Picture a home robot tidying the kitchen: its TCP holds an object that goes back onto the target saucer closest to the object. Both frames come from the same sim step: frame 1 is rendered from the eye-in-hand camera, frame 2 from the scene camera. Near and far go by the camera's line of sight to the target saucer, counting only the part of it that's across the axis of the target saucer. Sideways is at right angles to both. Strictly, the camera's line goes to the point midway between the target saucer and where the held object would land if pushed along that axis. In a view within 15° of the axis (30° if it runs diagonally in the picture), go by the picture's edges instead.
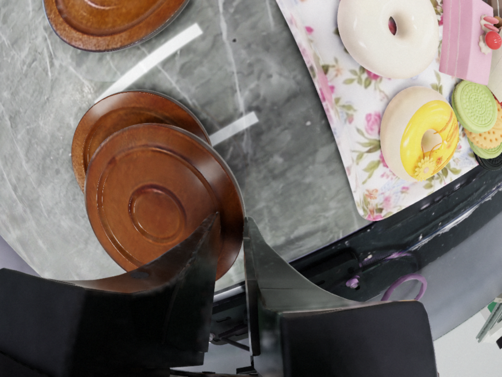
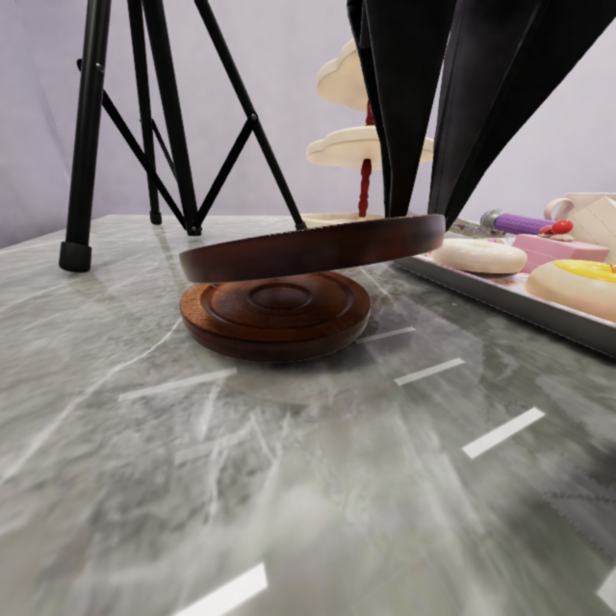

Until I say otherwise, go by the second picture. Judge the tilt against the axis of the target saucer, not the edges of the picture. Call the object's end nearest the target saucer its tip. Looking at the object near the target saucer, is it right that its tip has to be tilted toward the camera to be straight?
No
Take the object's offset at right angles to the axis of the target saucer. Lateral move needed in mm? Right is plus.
-17.1 mm
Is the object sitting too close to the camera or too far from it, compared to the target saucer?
Too close
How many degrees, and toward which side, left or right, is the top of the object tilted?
10 degrees, left
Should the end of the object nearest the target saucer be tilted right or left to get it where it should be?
left
